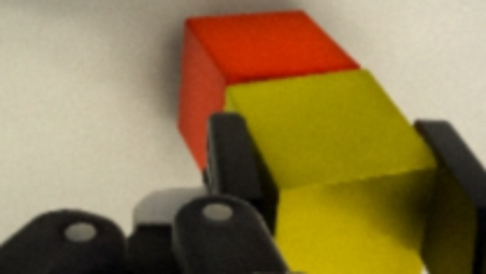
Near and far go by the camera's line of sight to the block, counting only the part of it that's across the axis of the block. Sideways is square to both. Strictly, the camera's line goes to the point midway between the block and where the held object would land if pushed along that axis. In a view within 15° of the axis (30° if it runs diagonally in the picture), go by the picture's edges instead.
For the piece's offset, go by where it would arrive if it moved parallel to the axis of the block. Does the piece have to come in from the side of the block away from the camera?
No
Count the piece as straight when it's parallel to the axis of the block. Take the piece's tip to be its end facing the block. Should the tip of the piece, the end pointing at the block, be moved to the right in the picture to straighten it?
No
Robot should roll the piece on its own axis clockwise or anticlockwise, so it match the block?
clockwise
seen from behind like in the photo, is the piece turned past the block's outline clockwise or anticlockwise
anticlockwise
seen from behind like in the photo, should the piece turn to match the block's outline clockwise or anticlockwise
clockwise
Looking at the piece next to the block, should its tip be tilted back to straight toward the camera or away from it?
Its tip should be tilted back away from the camera.
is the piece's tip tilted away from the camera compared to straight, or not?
no
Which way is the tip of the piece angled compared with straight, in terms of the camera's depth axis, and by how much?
Toward the camera, 3°
